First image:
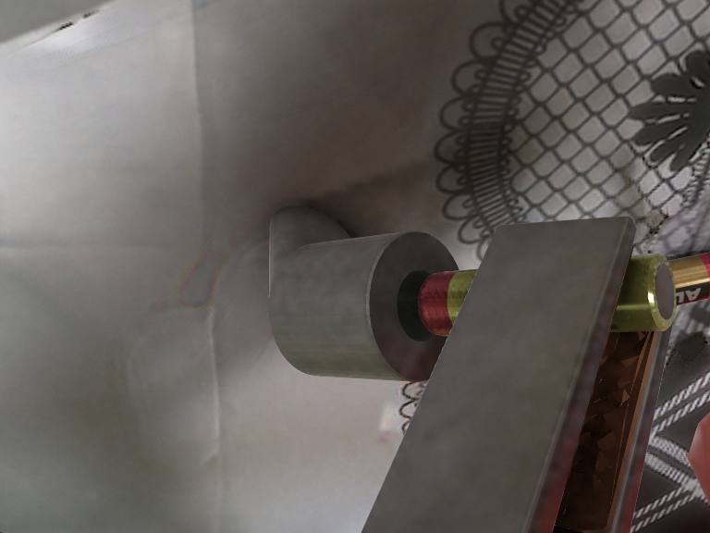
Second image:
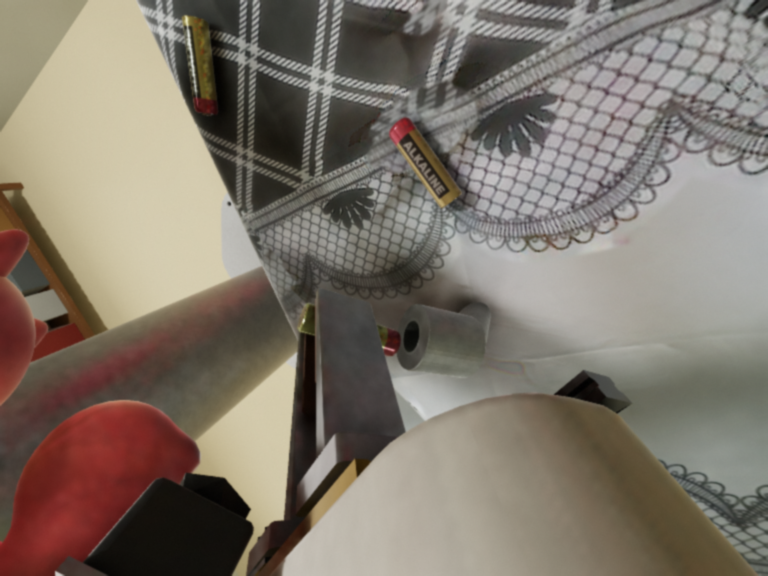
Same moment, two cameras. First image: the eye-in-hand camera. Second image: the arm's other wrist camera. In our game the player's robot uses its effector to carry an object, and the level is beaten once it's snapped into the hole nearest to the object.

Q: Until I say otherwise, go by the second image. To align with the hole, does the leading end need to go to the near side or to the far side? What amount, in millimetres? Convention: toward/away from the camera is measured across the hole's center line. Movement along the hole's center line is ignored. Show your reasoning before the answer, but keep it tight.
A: The second image: leading end at (397, 344), hole at (411, 336)
The first image: leading end at (428, 304), hole at (421, 305)
Let g be the gap along the axis, d the offset away from the second image's camera, and s the offset downward in the second image
s ≈ 5.4 mm
In the second image it looks 6.2 mm out along the axis: 0.88 g + 0.48 d - 0.01 s = 6.2
In the first image it looks -0.2 mm across the axis (down is positive): -1.0 d + 0.1 s = -0.2
Solving: g = 6.7 mm, d = 0.7 mm
Answer: Near side, 0.7 mm
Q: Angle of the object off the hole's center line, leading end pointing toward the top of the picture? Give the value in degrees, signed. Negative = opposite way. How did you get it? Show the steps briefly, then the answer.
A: Leading end at (397, 344)
50 mm back along its center line: (302, 316)
If it were straight, that would be at (299, 327)
The difference has a component of 11.6 px toward the top of the picture
At about 2.23 px/mm, that's 11.6 / 2.23 = 5.2 mm
Its rear end leans asin(5.2 / 50) = 6° that way, so its leading end points toward the bottom of the picture
Answer: -6
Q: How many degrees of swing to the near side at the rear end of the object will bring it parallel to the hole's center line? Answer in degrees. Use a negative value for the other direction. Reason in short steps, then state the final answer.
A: If it were straight, the object would be seen about 64° from end-on
It's seen about 64° from end-on
Its rear end leans 64 - 64 = 0°
Answer: 0
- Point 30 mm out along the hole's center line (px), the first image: (534, 301)
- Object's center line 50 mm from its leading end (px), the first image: (664, 291)
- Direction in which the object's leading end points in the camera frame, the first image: [-0.77, 0.08, 0.63]
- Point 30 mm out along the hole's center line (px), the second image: (357, 326)
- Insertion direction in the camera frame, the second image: [0.90, 0.22, 0.38]
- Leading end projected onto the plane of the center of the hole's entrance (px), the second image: (408, 346)
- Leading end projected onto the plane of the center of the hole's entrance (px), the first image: (405, 305)
